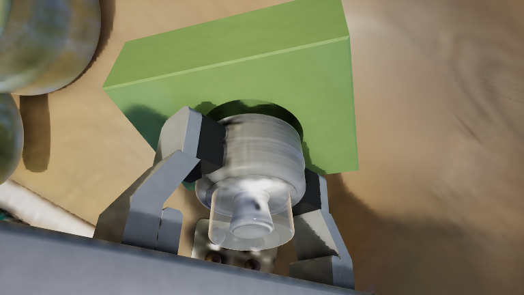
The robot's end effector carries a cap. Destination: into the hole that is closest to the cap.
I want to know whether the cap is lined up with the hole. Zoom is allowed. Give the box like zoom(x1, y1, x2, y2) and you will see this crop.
zoom(160, 50, 390, 280)
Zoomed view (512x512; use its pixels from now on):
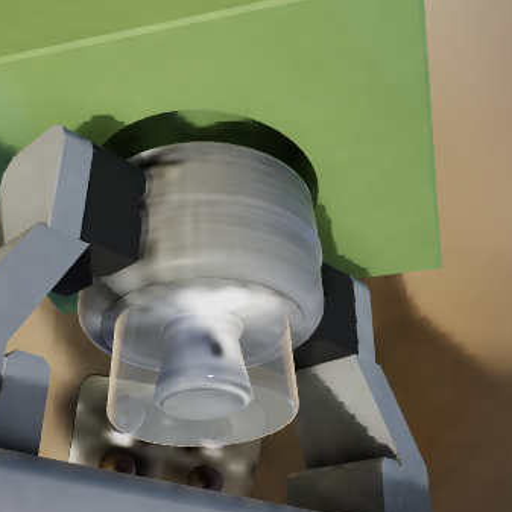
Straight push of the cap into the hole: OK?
No. Swing the cap's rear end 5 deg to the left and 3 deg toward the viewer, pivoting on its leading end. Shift the cap 0.6 mm away from the viewer. Then guide it straight in.
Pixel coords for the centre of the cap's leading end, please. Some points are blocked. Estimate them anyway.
(200, 212)
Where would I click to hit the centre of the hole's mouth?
(203, 194)
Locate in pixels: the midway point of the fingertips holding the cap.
(207, 219)
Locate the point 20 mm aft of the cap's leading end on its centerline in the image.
(203, 312)
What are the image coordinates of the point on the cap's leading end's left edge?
(87, 211)
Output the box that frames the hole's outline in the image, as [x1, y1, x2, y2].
[88, 109, 317, 261]
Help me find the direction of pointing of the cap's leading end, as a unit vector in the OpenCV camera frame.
[-0.04, -0.82, 0.58]
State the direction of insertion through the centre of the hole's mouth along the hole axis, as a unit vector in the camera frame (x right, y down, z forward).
[0.03, -0.78, 0.63]
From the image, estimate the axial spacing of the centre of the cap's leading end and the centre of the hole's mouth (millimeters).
4.6
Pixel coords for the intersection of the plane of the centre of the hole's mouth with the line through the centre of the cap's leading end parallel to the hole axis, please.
(201, 192)
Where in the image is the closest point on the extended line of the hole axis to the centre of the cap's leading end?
(201, 214)
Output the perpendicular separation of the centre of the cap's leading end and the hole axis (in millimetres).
0.7
